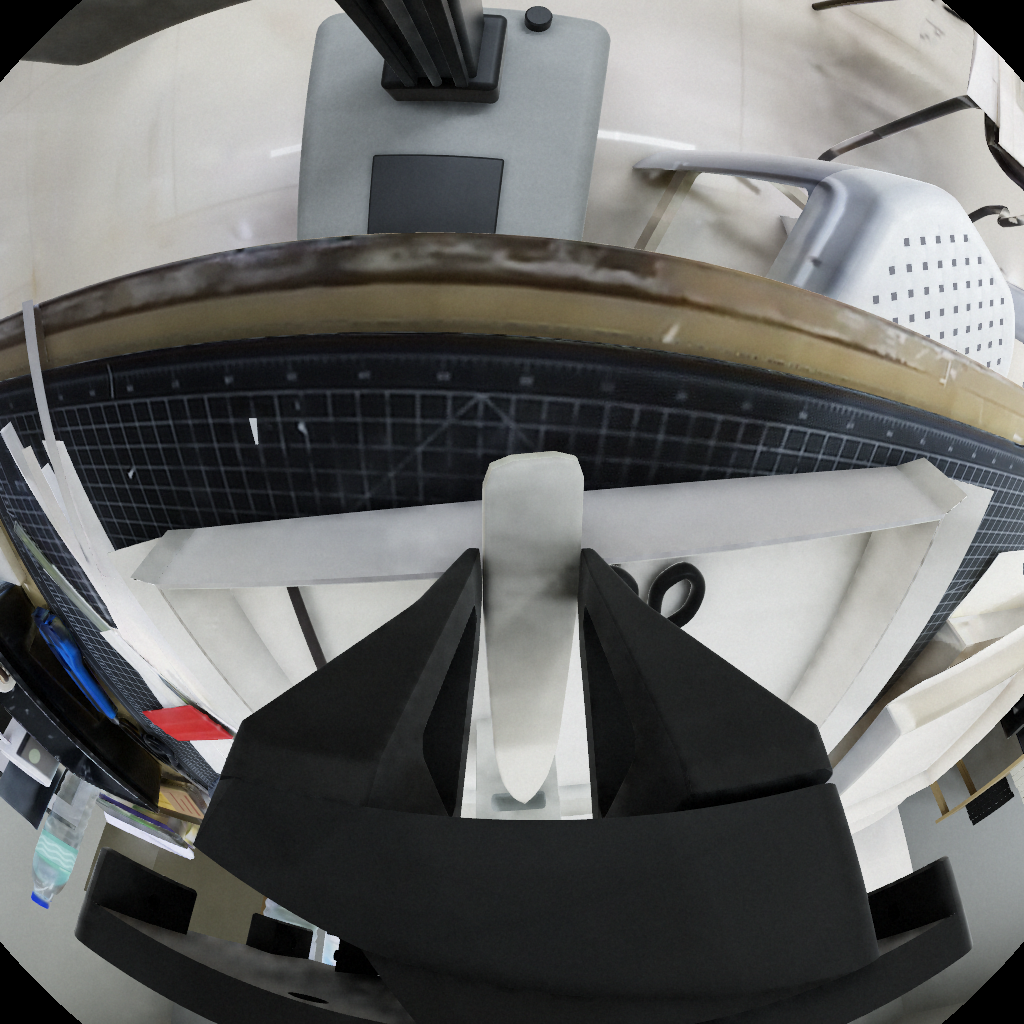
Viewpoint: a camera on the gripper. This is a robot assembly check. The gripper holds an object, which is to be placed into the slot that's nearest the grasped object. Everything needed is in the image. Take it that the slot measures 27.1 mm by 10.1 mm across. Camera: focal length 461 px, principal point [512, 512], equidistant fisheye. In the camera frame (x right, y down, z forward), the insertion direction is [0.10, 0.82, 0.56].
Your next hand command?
Tilt the object's tail end 6° left, pivoting on its leading end. Twist it 9° clockwise, as seen from its tail end. Move the object 3 mm left. Then push it straight in.
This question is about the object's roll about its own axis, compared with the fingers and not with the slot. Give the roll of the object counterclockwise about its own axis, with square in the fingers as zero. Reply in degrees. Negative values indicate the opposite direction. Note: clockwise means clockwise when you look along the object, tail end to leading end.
13
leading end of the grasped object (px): [523, 800]
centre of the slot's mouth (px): [518, 801]
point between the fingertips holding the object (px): [530, 567]
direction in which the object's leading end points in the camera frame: [0.00, 0.83, 0.55]
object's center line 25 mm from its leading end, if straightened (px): [519, 783]
